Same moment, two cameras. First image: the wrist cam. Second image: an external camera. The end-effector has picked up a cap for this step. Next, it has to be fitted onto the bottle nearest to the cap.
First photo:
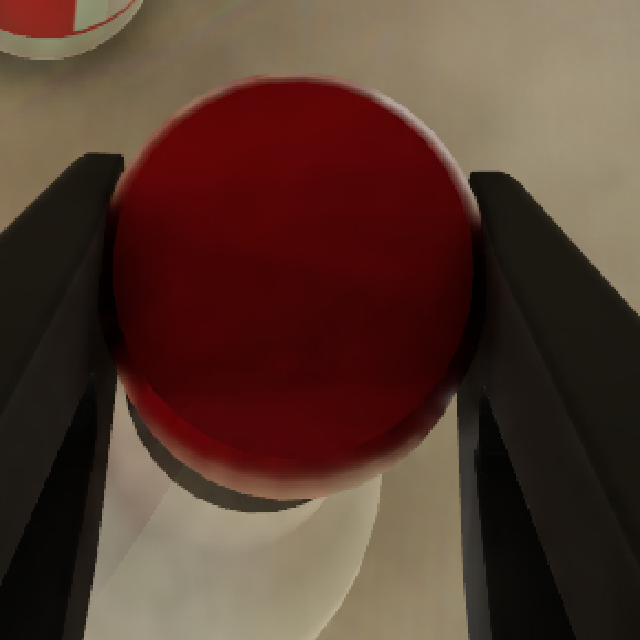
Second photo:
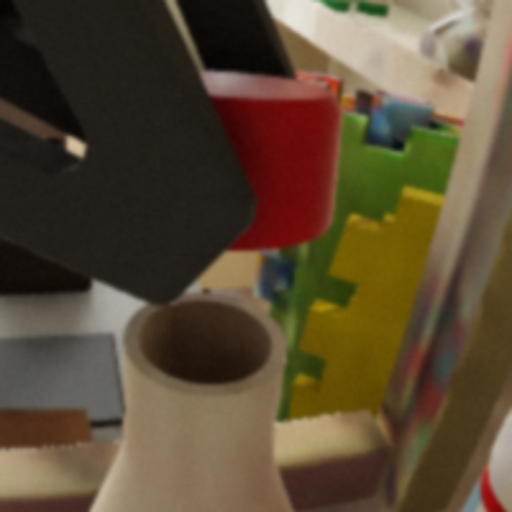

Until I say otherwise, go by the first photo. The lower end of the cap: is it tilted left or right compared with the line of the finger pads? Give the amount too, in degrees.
0 degrees
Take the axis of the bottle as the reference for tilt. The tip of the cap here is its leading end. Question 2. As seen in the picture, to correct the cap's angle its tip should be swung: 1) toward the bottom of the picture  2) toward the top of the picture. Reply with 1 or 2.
1
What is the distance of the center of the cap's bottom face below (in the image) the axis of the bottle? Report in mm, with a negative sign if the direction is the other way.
-0.5
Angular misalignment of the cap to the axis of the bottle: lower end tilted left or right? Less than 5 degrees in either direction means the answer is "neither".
Right
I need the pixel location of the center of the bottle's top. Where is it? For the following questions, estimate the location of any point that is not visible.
(258, 364)
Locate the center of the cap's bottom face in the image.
(291, 298)
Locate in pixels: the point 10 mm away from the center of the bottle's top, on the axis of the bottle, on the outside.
(275, 335)
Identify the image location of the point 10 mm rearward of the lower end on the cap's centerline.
(292, 272)
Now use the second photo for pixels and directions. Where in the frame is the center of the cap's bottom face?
(221, 209)
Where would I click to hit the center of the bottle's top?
(205, 339)
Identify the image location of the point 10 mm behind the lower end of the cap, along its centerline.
(227, 122)
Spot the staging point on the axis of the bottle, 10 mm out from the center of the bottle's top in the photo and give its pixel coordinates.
(210, 274)
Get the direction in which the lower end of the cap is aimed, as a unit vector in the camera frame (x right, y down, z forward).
[-0.10, 0.94, 0.33]
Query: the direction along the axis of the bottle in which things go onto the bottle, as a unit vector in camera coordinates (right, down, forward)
[-0.15, 0.87, 0.47]
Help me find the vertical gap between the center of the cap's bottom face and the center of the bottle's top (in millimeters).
18.8 mm
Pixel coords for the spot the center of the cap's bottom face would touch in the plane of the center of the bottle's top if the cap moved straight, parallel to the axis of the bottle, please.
(209, 339)
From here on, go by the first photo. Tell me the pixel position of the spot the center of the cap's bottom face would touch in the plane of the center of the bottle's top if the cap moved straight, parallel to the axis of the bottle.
(255, 357)
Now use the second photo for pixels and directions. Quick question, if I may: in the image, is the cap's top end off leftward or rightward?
It is off 2° leftward.
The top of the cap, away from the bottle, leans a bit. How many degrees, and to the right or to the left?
2° to the left
